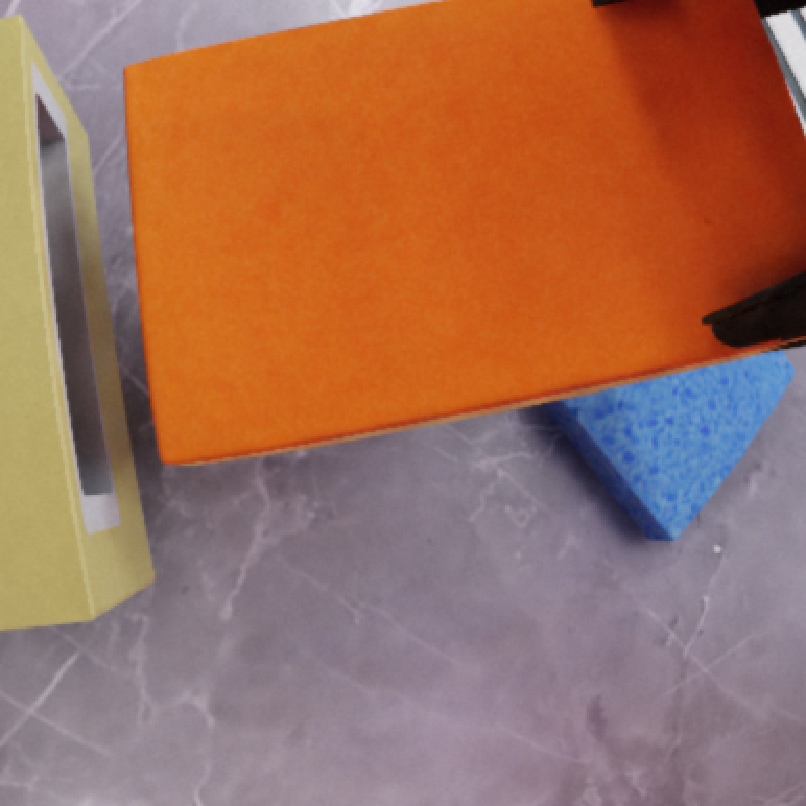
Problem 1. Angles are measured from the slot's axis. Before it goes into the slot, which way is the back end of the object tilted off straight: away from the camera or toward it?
The back end is tilted 9.7° toward the camera.
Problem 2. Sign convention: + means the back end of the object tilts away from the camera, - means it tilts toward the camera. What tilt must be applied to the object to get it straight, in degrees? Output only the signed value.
+9.7
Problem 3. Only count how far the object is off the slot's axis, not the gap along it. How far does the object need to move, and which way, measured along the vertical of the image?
2 mm toward the bottom
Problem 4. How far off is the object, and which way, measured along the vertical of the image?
2 mm toward the top
